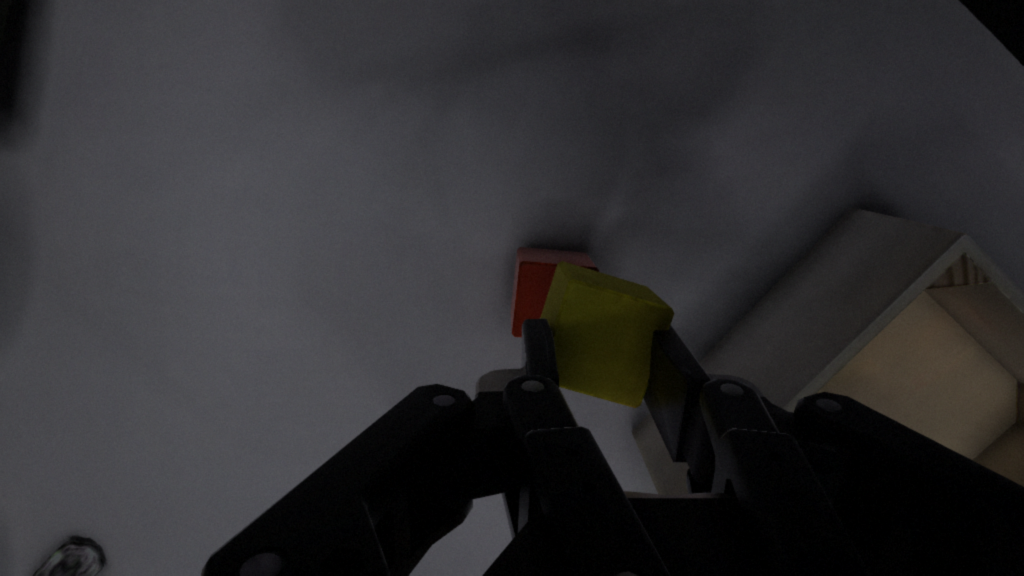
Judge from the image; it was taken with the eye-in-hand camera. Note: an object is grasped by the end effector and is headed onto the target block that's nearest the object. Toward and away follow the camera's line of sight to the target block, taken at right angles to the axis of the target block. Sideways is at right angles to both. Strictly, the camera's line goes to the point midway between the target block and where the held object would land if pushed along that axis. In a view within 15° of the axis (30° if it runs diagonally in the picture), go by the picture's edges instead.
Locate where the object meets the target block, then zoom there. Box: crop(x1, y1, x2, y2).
crop(430, 160, 690, 420)
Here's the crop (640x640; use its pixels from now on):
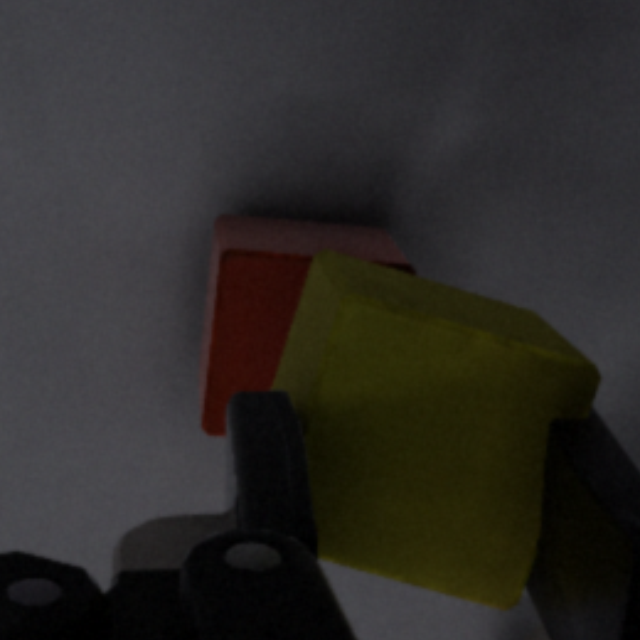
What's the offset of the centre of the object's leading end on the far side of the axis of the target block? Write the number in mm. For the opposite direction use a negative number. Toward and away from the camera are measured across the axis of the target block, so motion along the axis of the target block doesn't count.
-0.8
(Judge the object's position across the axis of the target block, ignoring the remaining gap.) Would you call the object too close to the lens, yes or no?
Yes
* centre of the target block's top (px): (307, 352)
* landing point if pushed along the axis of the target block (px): (361, 325)
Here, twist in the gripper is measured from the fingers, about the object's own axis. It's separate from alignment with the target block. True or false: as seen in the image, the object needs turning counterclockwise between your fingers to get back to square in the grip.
True
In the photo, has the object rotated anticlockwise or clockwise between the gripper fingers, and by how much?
It has rotated 15° clockwise between the fingers.
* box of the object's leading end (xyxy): [244, 245, 542, 525]
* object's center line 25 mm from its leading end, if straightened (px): (425, 456)
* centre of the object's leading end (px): (392, 388)
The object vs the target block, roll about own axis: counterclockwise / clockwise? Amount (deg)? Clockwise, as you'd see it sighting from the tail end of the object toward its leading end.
clockwise, 12°
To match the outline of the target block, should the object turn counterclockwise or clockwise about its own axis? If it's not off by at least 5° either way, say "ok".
counterclockwise
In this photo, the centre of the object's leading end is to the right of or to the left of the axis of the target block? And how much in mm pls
right, 8.9 mm
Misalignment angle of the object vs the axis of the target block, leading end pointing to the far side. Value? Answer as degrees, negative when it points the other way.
+1
